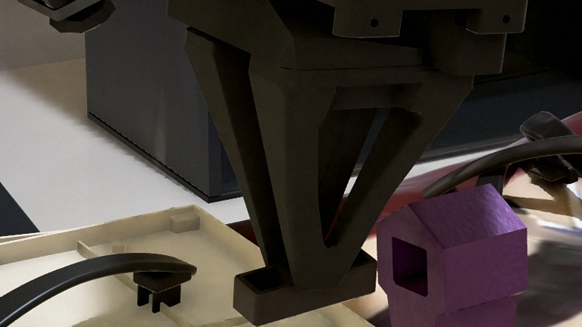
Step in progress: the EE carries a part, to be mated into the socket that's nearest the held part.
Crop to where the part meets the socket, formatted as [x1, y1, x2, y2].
[220, 37, 510, 327]
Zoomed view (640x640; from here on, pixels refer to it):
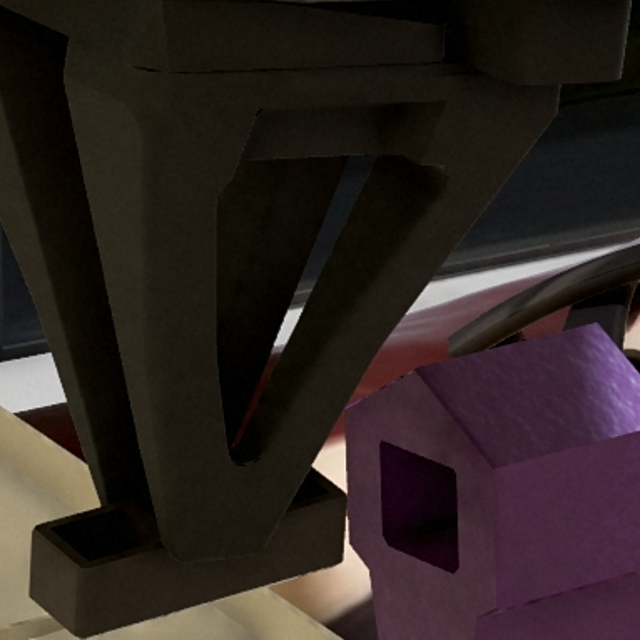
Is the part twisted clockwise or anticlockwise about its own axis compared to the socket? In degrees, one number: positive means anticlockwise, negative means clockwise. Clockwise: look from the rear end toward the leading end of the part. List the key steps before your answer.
Across its leading end, its midline runs from [318, 545] to [324, 472]
Matched to the socket, that would run from [323, 548] to [319, 469]
So it's rolled about 12° clockwise
Answer: -12
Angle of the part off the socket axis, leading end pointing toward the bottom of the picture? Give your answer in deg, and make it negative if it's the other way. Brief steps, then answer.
Leading end at [321, 509]
30 mm back along its center line: [140, 560]
If it were straight, that would be at [141, 556]
The difference has a component of 3.7 px toward the bottom of the picture
At about 7.36 px/mm, that's 3.7 / 7.36 = 0.5 mm
Its rear end leans asin(0.5 / 30) = 1° that way, so its leading end points toward the top of the picture
Answer: -1
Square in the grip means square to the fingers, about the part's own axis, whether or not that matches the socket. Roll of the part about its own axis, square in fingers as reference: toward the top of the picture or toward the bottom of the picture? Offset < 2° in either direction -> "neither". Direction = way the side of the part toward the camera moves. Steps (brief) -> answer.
Across its leading end, its midline runs from [318, 545] to [324, 472]
Square in the fingers, that would run from [322, 547] to [320, 470]
So it's rolled about 8° toward the bottom of the picture
Answer: Down
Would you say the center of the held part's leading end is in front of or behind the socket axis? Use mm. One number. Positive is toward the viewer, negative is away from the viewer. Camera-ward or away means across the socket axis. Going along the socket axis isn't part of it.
-1.1
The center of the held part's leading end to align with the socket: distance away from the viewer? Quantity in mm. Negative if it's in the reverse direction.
-1.1
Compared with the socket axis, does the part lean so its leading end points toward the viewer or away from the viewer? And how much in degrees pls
Toward, 1°
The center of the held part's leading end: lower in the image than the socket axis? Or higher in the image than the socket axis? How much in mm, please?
Higher, 3.2 mm
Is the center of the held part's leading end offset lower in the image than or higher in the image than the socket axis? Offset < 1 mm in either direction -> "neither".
Higher
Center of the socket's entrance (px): [419, 507]
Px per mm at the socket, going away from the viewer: 4.0
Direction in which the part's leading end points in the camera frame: [0.84, -0.21, 0.50]
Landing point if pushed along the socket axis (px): [408, 486]
